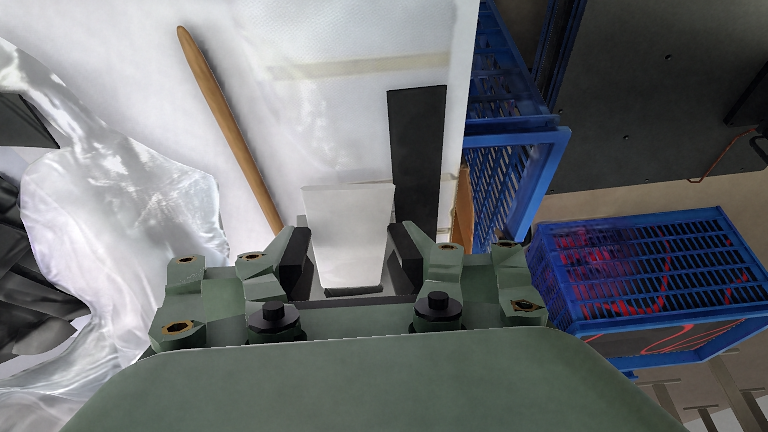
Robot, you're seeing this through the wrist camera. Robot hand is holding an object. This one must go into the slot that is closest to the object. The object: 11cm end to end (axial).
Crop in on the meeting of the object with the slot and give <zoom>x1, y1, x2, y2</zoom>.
<zoom>260, 180, 420, 340</zoom>
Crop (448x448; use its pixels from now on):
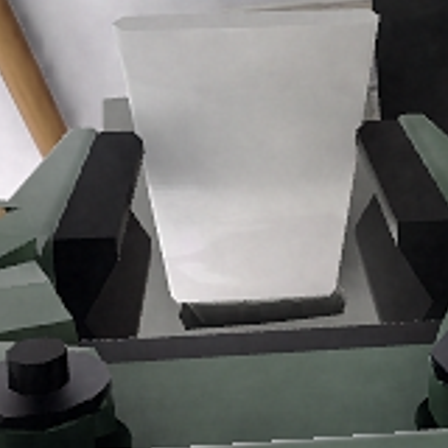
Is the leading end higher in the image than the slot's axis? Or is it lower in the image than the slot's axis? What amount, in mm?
Higher, 2.3 mm
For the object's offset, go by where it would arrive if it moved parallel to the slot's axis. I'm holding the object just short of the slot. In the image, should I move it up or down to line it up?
down
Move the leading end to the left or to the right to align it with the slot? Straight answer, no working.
Right
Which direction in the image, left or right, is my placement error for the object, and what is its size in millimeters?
Left, 1.4 mm
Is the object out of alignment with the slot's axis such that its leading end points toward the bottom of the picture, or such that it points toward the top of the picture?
Down
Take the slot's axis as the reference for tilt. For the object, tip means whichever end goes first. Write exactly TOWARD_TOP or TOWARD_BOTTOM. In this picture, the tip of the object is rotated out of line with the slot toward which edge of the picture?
TOWARD_BOTTOM
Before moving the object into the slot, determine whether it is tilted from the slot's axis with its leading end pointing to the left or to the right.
Left
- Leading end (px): (254,292)
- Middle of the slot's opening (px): (263,308)
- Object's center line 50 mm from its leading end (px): (251,201)
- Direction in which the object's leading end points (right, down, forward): [-0.06, 0.48, 0.88]
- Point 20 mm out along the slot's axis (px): (251,286)
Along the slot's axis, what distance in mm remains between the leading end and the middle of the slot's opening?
Can't tell exactly when looking along the axis: probably 0 to 20 mm. A side view would settle it.
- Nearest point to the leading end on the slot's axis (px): (260,302)
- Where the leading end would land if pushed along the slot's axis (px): (257,297)
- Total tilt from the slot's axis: 8.7°
